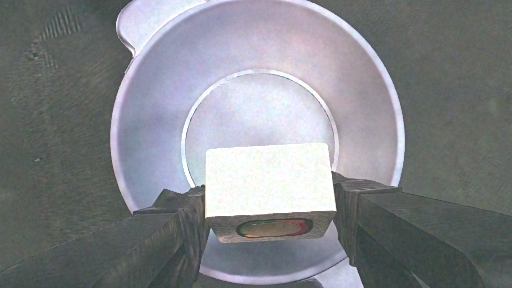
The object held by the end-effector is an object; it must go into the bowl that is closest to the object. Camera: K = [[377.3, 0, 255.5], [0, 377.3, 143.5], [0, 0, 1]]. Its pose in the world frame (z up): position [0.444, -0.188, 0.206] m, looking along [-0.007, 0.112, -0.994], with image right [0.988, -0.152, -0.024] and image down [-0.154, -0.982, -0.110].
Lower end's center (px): [269, 212]
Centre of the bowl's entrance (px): [256, 132]
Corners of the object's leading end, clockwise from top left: [221, 188], [315, 183], [321, 238], [221, 243]
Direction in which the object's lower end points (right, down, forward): [0.04, 0.44, 0.90]
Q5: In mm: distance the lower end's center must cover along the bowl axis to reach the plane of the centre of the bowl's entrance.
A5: Can't tell exactly from nearly end-on: about 0 to 14 mm. A side view would settle it.
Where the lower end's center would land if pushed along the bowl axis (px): [269, 211]
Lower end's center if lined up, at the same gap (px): [256, 129]
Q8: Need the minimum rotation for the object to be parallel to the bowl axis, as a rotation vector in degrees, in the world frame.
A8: [20, -2, 0]
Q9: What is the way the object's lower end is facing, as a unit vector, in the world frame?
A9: [-0.03, -0.34, -0.94]
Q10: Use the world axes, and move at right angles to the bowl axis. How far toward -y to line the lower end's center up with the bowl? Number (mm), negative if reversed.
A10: -32.0
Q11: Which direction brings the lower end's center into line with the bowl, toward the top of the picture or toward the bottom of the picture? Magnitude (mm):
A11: Up, 31.6 mm
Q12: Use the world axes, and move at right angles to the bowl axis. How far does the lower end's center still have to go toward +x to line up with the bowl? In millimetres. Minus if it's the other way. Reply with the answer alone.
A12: -0.2
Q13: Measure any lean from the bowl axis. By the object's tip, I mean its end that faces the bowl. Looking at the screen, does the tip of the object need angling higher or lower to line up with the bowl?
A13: Higher
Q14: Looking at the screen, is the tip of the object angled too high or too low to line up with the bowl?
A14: Too low
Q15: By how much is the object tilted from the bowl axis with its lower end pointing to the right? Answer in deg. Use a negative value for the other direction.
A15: 1.1
